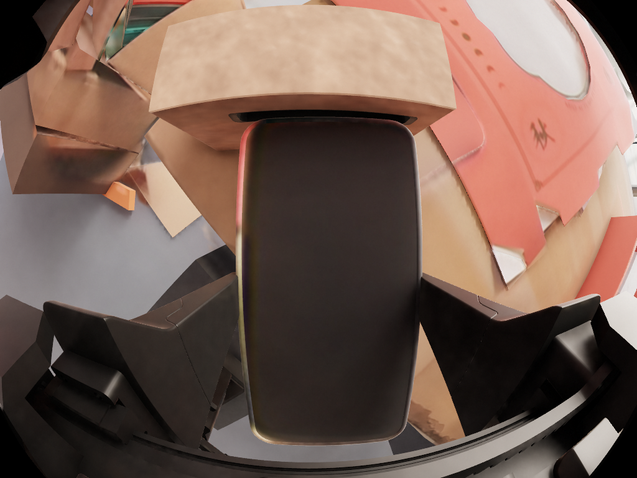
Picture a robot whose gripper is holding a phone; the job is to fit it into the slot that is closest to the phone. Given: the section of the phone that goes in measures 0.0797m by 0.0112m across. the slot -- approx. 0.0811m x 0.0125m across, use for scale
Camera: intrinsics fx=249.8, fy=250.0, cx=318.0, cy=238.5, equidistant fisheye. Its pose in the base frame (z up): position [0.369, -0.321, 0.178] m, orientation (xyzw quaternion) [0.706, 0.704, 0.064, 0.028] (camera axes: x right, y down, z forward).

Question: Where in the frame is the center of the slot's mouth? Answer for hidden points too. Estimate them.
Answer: (324, 115)

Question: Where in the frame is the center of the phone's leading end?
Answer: (328, 120)

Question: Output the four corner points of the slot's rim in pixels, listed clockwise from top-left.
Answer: (234, 113), (411, 116), (402, 124), (241, 122)

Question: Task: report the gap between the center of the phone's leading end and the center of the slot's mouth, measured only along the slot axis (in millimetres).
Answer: 2.7

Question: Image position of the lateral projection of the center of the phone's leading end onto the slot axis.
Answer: (324, 120)

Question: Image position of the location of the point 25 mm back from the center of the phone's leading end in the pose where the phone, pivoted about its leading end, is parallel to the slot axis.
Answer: (328, 172)

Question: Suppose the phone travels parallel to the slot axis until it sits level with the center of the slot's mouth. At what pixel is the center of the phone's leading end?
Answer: (328, 115)

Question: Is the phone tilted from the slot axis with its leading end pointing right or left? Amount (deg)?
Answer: 1° left

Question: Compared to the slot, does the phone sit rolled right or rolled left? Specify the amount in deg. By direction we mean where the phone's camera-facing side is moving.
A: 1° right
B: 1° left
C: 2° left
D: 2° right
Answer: C

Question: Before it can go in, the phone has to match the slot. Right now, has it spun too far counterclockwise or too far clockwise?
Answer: counterclockwise

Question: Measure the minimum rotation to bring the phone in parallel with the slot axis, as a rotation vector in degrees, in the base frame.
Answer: [0, 9, 0]

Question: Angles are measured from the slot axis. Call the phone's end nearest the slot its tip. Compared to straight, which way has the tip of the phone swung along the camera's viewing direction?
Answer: Away from the camera

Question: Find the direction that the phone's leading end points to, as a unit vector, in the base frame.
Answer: [-0.99, 0.00, -0.16]

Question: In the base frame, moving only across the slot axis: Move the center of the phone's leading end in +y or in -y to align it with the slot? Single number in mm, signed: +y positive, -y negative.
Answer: -1.9

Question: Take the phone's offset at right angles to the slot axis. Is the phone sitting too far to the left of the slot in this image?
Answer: No

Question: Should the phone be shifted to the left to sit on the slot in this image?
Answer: Yes

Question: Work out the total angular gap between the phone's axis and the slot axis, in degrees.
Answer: 9
